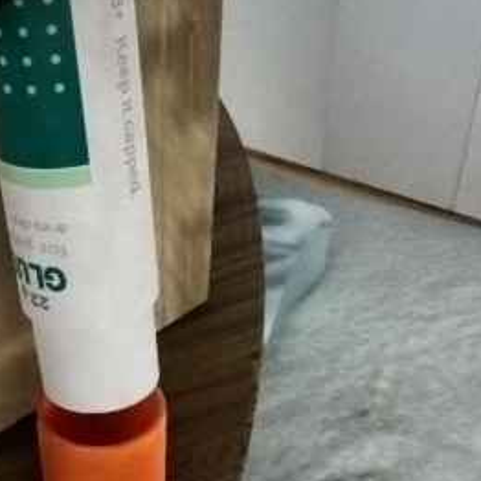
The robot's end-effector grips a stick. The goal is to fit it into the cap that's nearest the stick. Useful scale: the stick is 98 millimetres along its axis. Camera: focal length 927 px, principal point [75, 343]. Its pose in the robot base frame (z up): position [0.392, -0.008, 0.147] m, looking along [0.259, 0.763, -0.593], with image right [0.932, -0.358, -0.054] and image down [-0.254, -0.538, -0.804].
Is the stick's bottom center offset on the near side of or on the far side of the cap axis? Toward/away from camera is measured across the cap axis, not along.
Far side

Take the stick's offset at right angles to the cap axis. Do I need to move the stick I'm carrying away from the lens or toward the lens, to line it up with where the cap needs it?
I need to move it toward the lens.

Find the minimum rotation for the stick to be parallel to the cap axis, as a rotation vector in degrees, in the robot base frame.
[6, 2, 0]

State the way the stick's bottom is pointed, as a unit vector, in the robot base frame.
[0.04, -0.10, -0.99]

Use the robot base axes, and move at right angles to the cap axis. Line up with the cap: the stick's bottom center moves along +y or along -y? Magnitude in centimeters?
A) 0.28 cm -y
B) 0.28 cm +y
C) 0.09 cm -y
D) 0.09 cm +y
A

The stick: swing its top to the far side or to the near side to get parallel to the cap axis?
Near side

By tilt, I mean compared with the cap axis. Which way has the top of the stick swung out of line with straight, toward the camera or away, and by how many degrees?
Away from the camera, 4.8°

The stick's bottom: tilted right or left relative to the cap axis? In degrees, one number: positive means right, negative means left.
3.9

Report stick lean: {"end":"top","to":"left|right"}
{"end":"top","to":"left"}

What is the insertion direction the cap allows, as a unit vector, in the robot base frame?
[0.00, 0.00, -1.00]
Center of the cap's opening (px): [100, 405]
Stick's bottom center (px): [101, 378]
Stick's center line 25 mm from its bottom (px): [86, 268]
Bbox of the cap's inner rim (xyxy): [42, 369, 159, 445]
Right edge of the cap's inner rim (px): [160, 402]
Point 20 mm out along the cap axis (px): [96, 325]
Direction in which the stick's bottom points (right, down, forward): [0.12, 0.84, 0.52]
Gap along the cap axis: 0.45 cm
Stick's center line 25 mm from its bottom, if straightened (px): [95, 273]
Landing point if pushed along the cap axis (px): [101, 395]
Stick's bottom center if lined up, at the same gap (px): [99, 388]
